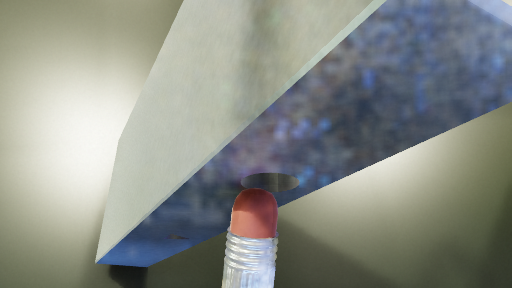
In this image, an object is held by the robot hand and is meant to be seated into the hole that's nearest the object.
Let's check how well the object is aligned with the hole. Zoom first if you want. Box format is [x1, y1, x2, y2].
[180, 138, 330, 288]
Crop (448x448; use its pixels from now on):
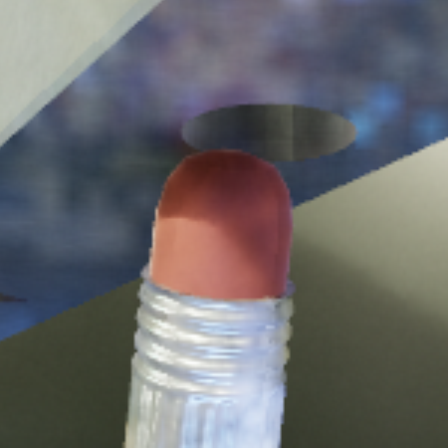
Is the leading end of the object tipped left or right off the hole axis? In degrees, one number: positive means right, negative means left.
6
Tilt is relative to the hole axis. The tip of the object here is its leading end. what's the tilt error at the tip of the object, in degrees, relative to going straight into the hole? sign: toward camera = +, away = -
+27°
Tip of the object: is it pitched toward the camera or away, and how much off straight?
Toward, 27°
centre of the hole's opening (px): [268, 134]
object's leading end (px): [231, 152]
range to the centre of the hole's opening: 5.4 cm
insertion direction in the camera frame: [0.02, -0.90, 0.43]
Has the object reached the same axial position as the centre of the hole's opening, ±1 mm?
yes
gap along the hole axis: 0.7 mm
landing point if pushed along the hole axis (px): [231, 137]
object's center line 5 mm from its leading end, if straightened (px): [230, 255]
